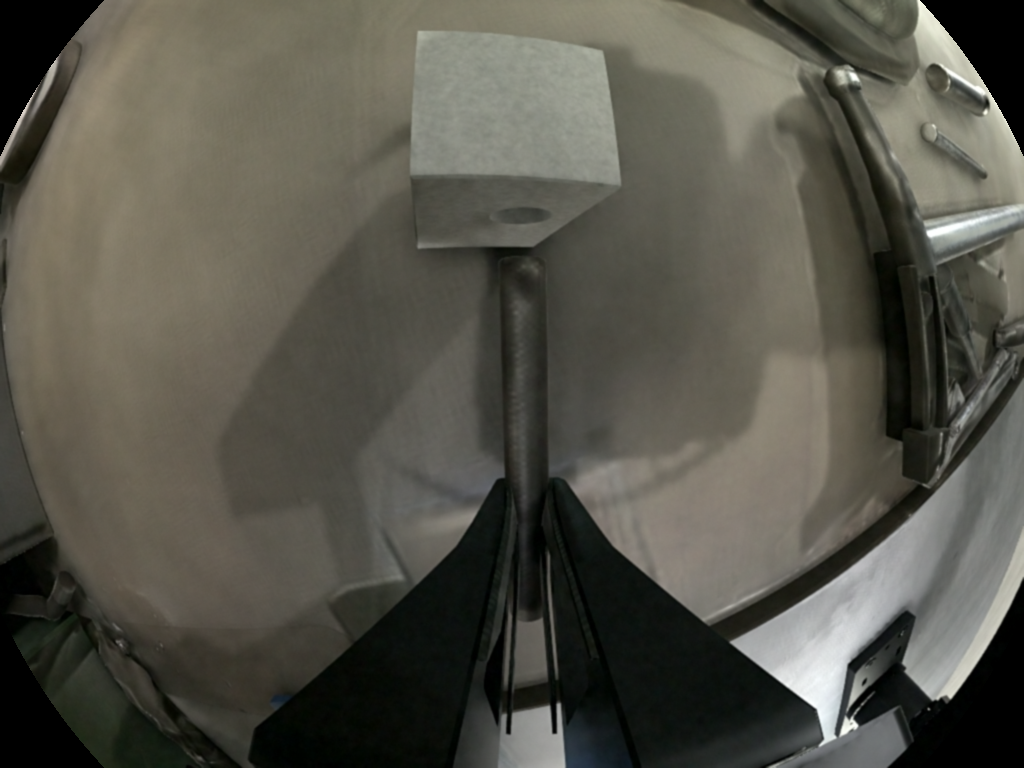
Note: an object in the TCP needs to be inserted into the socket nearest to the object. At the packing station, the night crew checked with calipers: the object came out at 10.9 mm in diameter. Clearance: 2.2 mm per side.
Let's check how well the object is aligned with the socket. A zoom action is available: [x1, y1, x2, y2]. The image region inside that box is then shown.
[380, 130, 660, 410]
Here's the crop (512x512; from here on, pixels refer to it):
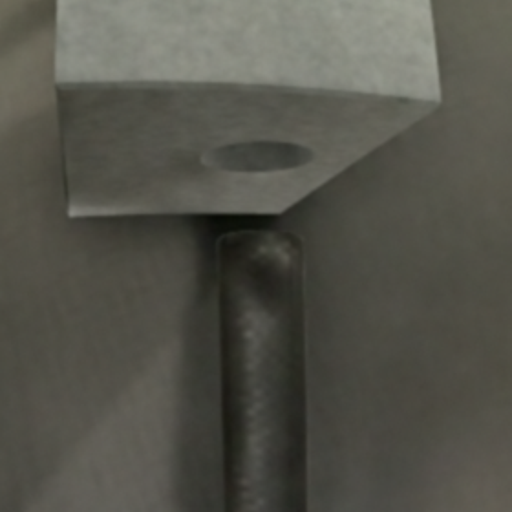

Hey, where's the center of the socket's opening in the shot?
(257, 157)

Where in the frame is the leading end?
(259, 236)

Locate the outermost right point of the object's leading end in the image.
(303, 235)

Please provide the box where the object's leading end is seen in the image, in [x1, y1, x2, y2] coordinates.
[216, 228, 303, 243]

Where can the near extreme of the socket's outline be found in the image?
(257, 141)

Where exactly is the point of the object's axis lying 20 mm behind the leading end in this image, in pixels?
(263, 394)

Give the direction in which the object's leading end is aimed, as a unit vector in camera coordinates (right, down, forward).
[-0.03, -0.99, -0.15]

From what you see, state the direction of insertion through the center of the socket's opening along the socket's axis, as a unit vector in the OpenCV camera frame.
[-0.04, -0.99, -0.16]

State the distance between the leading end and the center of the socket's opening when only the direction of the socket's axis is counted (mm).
11.5 mm

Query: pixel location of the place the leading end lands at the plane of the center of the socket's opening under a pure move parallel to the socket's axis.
(256, 149)

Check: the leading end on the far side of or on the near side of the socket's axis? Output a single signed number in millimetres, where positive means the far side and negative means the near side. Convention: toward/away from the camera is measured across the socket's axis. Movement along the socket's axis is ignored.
-4.3

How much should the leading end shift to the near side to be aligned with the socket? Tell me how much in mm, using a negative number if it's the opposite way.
-4.3

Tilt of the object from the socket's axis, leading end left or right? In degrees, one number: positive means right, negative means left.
1
